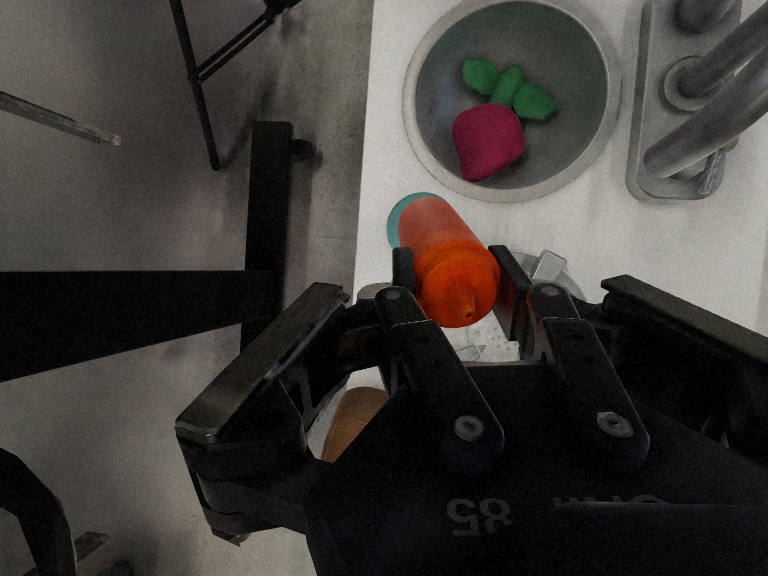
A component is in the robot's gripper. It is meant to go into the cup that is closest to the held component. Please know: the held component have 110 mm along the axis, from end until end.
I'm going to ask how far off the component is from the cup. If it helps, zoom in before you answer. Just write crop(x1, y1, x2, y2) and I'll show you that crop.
crop(270, 60, 560, 350)
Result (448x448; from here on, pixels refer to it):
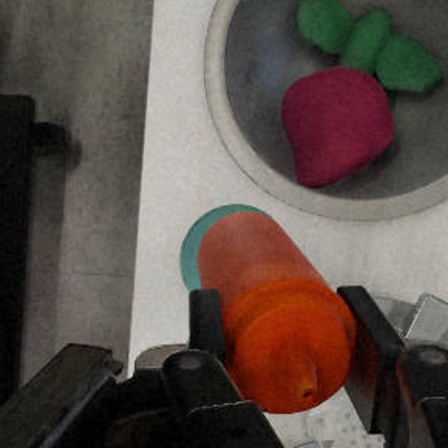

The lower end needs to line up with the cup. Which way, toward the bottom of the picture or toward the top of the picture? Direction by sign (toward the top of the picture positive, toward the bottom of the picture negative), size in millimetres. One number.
+3.5

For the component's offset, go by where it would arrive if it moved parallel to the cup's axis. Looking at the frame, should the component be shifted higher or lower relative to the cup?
Higher

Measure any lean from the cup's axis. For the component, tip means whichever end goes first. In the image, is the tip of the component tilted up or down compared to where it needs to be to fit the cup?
up

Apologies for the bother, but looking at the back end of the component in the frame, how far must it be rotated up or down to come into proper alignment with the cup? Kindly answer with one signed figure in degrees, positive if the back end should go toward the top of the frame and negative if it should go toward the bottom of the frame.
+21°

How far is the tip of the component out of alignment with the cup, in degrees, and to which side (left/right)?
10 degrees, left
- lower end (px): (243, 257)
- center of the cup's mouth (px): (234, 260)
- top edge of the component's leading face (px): (246, 210)
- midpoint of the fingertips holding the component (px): (274, 320)
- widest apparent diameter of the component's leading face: 95 px
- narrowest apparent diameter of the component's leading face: 90 px
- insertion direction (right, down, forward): [0.16, -0.04, 0.99]
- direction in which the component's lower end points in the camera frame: [-0.02, -0.40, 0.92]

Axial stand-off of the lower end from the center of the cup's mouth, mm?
Hard to tell when looking along the axis: probably 18 to 47 mm. A look from the side would settle it.
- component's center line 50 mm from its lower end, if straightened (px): (233, 238)
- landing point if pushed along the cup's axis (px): (249, 268)
